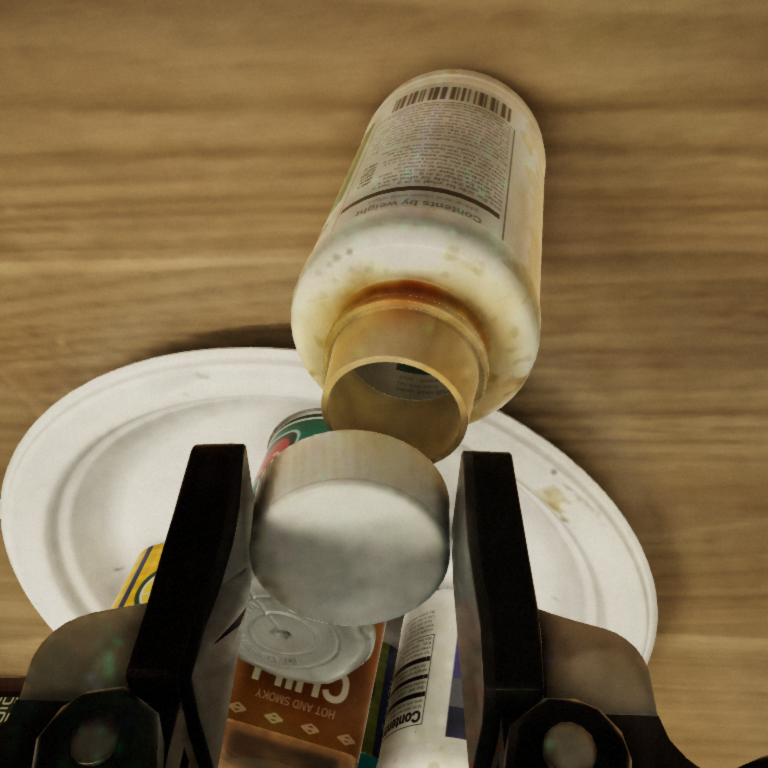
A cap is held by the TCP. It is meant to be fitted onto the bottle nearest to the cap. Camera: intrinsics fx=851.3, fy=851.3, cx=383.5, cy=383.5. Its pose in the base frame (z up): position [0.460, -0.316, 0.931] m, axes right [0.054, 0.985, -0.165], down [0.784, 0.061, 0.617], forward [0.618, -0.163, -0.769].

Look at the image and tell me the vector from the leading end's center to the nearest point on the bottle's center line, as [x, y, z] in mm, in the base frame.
[-6.8, 4.4, 0.0]
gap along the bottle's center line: 12.2 mm
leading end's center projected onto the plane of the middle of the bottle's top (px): (367, 447)
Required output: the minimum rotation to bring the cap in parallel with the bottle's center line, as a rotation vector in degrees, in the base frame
[10, 5, 0]
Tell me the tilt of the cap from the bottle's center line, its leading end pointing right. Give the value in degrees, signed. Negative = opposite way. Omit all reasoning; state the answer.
-8.2
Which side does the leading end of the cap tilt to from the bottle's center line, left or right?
left
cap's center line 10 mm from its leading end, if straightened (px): (338, 558)
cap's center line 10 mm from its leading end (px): (350, 553)
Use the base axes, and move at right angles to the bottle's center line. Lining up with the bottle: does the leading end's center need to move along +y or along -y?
+y
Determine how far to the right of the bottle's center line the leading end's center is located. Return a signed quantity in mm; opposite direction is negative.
-2.6
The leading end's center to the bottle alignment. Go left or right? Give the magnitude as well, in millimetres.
right, 2.6 mm
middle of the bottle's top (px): (393, 416)
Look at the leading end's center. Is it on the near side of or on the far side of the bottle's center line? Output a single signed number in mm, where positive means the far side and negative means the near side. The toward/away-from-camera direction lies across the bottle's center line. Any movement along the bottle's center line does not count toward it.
7.7
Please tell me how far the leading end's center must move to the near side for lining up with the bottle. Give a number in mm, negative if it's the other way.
7.7
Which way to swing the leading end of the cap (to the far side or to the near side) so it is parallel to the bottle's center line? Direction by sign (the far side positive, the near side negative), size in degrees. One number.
-7.7
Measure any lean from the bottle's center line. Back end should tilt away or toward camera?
away
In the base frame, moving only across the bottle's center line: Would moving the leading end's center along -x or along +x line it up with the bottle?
-x
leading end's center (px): (352, 504)
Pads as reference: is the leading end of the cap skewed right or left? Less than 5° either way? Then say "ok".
ok
